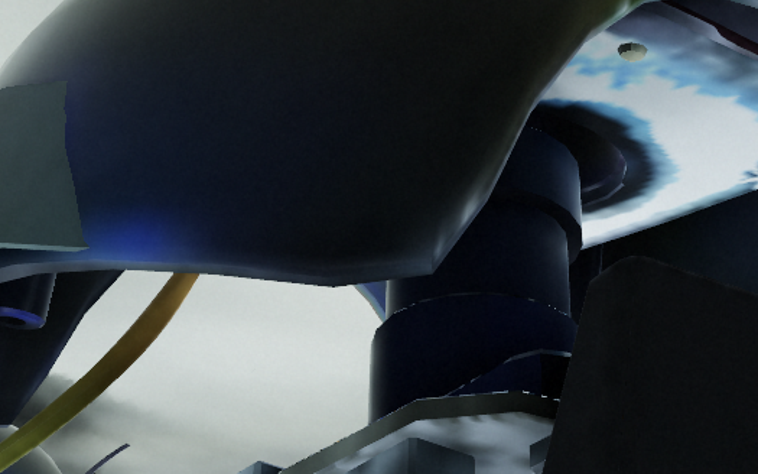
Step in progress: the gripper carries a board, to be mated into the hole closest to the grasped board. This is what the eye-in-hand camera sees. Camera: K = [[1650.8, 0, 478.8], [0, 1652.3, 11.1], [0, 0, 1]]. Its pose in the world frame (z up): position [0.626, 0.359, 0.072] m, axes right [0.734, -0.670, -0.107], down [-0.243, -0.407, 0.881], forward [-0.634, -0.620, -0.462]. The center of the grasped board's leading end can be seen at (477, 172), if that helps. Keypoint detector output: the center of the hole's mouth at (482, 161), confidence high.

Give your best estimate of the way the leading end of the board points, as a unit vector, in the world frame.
[-0.21, -0.07, -0.97]
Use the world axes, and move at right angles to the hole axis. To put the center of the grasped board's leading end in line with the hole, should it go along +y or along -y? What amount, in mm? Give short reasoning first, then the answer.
Move right ≈ 0.3 mm, along [0.71, -0.71, 0.00]
Move farther from the camera ≈ 5.6 mm, along [-0.71, -0.71, 0.00]
y: 0.3 × -0.71 + 5.6 × -0.71 = -4.2 mm
Final answer: -y, 4.2 mm
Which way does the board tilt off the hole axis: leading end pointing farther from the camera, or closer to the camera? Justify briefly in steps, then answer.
If it were straight, the board would be seen about 68° from end-on
It's seen about 57° from end-on
Its back end leans 68 - 57 = 11° closer to the camera, so its leading end points farther from the camera
Final answer: Farther
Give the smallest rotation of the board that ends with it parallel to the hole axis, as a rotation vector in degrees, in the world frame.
[4, -12, 0]
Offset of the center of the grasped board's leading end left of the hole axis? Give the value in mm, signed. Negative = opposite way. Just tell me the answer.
0.3
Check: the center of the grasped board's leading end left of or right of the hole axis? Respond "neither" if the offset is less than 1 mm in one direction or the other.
neither
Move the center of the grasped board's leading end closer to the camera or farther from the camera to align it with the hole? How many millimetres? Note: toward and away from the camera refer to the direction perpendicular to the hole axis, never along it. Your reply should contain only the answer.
Farther, 5.6 mm
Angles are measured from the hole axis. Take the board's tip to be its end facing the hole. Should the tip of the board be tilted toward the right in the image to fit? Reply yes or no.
yes
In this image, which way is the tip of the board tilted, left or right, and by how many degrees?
Left, 6 degrees
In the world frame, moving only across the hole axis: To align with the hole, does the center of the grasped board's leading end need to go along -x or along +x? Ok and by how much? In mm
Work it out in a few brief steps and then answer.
Move right ≈ 0.3 mm, along [0.71, -0.71, 0.00]
Move farther from the camera ≈ 5.6 mm, along [-0.71, -0.71, 0.00]
x: 0.3 × 0.71 + 5.6 × -0.71 = -3.8 mm
Final answer: -x, 3.8 mm
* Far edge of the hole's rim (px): (476, 212)
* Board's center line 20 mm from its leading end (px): (479, 407)
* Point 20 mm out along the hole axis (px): (455, 399)
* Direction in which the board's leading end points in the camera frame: [-0.01, -0.78, 0.63]
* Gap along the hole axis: 3.3 mm
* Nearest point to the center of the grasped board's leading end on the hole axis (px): (478, 198)
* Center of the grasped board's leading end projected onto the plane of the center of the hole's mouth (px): (481, 134)
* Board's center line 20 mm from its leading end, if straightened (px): (448, 424)
